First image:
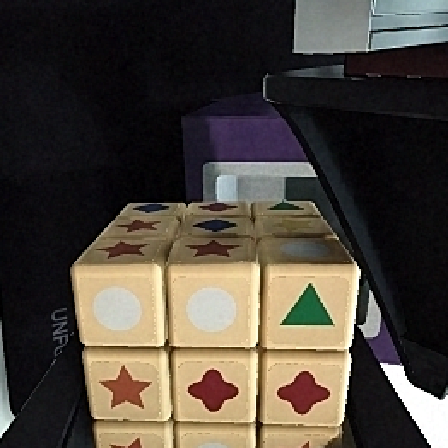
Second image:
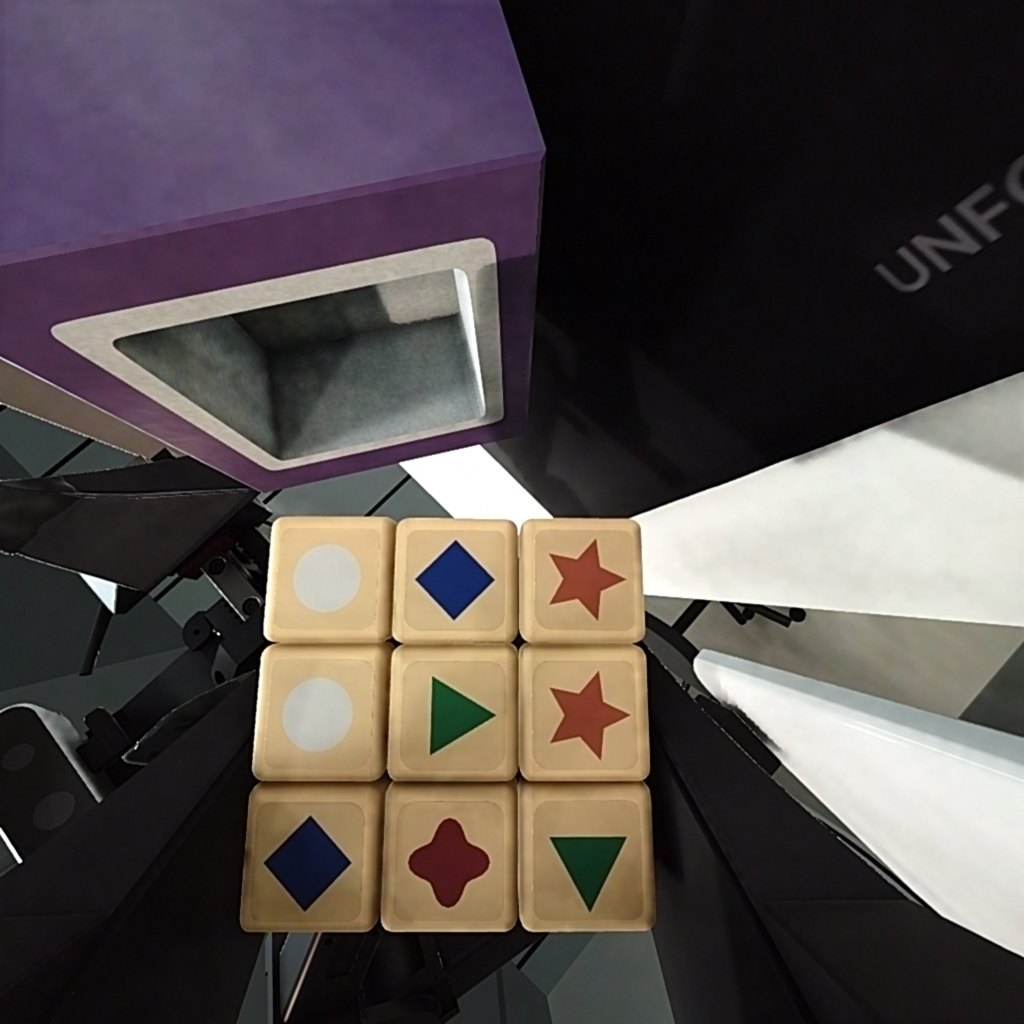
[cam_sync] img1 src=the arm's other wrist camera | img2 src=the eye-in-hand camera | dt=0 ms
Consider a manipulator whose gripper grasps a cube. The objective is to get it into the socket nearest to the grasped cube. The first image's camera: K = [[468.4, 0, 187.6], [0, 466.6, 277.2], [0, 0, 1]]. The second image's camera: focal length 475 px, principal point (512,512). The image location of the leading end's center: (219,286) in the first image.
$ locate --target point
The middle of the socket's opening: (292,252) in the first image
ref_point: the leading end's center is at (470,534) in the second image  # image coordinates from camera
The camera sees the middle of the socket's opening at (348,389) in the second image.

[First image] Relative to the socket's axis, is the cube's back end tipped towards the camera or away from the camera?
towards

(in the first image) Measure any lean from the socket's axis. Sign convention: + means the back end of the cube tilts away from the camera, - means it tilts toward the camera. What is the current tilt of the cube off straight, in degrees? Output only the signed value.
-8

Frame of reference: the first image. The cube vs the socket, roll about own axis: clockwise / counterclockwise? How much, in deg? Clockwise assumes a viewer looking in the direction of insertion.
clockwise, 1 degree

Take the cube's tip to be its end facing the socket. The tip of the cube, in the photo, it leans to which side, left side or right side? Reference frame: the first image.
left
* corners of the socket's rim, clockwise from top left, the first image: (215,175), (384,178), (365,327), (220,310)
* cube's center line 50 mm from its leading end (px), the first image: (213,371)
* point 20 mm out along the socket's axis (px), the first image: (285,274)
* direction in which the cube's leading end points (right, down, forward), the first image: [0.09, -0.38, 0.92]
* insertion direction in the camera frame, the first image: [0.31, -0.43, 0.85]
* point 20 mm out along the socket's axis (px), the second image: (363,472)
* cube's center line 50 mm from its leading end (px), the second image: (467,788)
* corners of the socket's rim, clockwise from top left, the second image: (100,339), (466,265), (486,416), (280,462)
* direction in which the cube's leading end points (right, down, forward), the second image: [0.00, -0.99, 0.16]
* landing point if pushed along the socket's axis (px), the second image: (435,376)
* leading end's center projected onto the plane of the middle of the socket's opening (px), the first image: (243,243)

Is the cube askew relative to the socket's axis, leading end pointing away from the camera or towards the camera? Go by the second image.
towards

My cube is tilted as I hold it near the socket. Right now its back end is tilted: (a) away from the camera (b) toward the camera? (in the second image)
a
